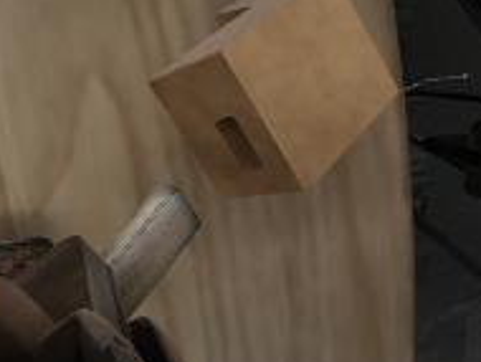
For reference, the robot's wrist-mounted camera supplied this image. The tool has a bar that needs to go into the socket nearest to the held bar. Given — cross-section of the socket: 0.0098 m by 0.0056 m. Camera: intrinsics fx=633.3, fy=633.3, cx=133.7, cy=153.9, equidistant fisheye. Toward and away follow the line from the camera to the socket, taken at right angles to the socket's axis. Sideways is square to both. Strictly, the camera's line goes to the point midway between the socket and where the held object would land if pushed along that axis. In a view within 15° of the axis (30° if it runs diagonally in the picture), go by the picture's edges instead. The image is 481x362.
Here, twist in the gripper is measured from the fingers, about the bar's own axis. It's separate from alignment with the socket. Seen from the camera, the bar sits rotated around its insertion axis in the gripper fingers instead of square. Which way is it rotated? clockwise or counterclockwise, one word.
clockwise
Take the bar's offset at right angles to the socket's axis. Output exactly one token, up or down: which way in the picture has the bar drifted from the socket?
down
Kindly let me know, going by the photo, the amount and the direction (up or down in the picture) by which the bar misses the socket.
Down, 1.0 mm
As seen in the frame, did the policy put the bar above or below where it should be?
Below
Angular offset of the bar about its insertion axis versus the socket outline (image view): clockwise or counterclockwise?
clockwise
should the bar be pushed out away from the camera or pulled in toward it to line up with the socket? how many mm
pulled in toward the camera, 9.5 mm
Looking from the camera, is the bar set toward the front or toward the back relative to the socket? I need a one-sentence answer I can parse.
It is set toward the back.
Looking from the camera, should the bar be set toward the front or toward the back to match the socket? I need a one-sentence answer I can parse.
It should be set toward the front.
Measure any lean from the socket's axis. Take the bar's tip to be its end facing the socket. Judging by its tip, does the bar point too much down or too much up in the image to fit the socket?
up
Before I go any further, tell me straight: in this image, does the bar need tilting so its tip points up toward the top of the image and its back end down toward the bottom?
No
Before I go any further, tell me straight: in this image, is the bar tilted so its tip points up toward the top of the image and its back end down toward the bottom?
Yes
